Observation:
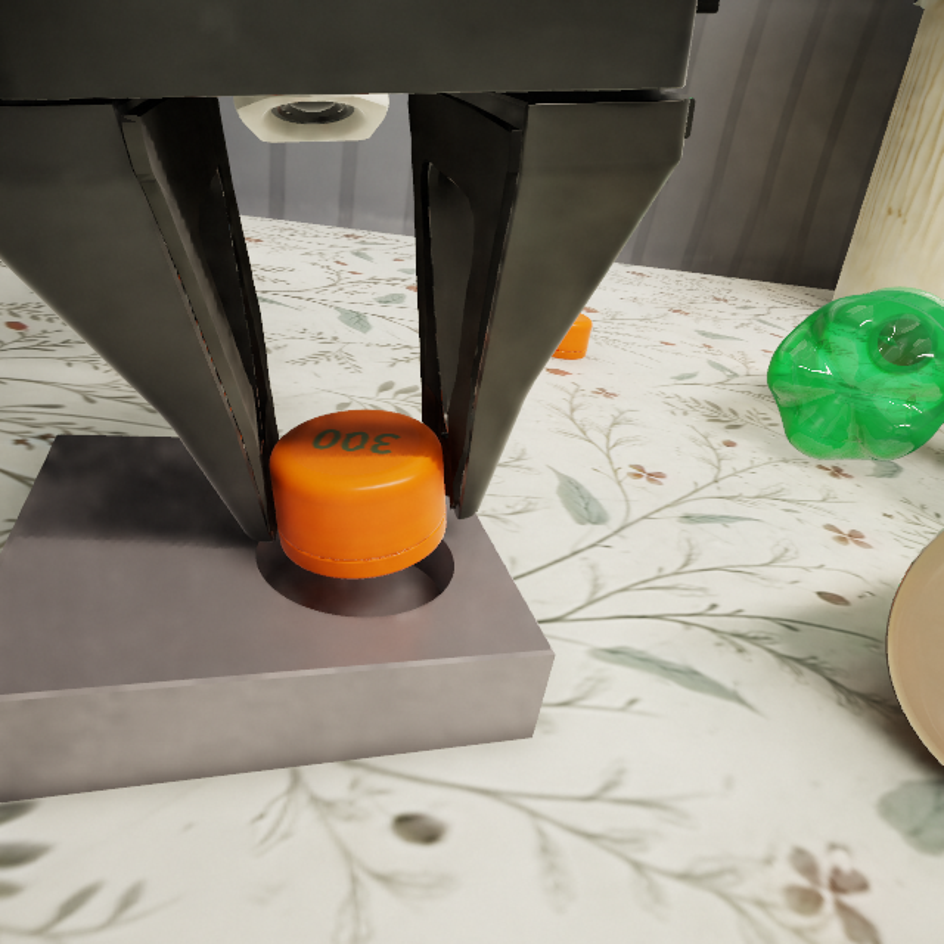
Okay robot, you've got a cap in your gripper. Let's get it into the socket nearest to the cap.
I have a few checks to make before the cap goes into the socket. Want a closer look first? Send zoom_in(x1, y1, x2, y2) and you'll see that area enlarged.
zoom_in(170, 330, 560, 720)
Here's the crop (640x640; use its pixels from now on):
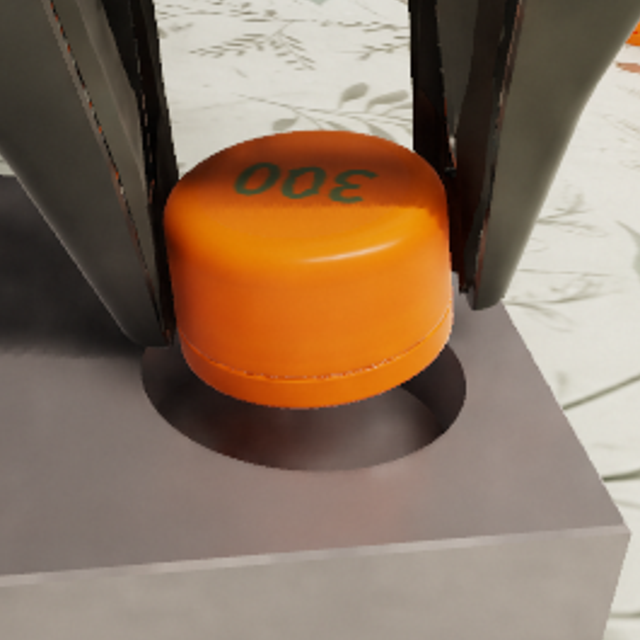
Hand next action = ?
Swing the cap's upper end 10° to the right and 4° further from the camera, pivoting on its leading end. Then guide it straight in.
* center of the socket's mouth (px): (308, 368)
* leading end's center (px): (318, 322)
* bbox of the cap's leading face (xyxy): [180, 250, 452, 410]
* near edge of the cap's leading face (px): (310, 410)
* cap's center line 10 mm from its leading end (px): (311, 247)
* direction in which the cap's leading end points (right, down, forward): [0.00, 0.85, 0.52]
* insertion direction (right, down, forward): [-0.16, 0.88, 0.44]
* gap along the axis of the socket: 5.0 mm
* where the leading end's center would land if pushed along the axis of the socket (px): (314, 359)
